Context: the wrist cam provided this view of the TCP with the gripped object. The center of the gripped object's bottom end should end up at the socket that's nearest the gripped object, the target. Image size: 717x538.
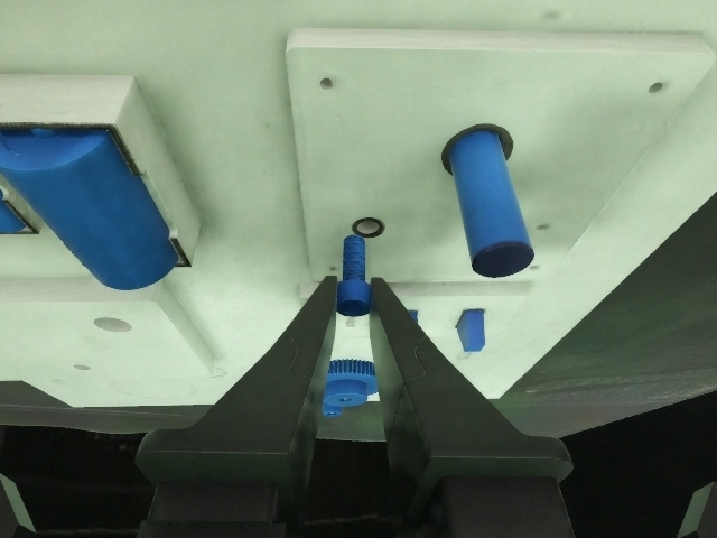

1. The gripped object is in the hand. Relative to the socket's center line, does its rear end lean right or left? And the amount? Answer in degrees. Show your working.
Leading end at (354, 241)
20 mm back along its center line: (353, 288)
If it were straight, that would be at (355, 288)
The difference has a component of 2.1 px left
At about 2.94 px/mm, that's 2.1 / 2.94 = 0.7 mm
Its rear end leans asin(0.7 / 20) = 2° that way, so its leading end points right
=> 2 degrees left
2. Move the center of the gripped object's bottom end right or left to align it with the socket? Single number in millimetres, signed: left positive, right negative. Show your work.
Leading end at (354, 241), socket at (368, 228)
Gap along the axis ≈ 9.3 mm
Pushed straight in, it lands at (353, 221)
Its miss has a component of 14.1 px left
Scale that way ≈ 2.62 px/mm
Offset = 14.1 / 2.62 = 5.4 mm
=> -5.4
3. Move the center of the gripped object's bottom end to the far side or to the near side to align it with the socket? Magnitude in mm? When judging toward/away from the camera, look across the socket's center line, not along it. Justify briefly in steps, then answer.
Leading end at (354, 241), socket at (368, 228)
Gap along the axis ≈ 9.3 mm
Pushed straight in, it lands at (353, 221)
Its miss has a component of 7.3 px to the near side
Scale that way ≈ 1.65 px/mm
Offset = 7.3 / 1.65 = 4.4 mm
=> 4.4 mm to the far side
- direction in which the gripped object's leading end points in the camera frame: [0.01, -0.84, 0.55]
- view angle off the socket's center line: 52 degrees
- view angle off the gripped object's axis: 53 degrees
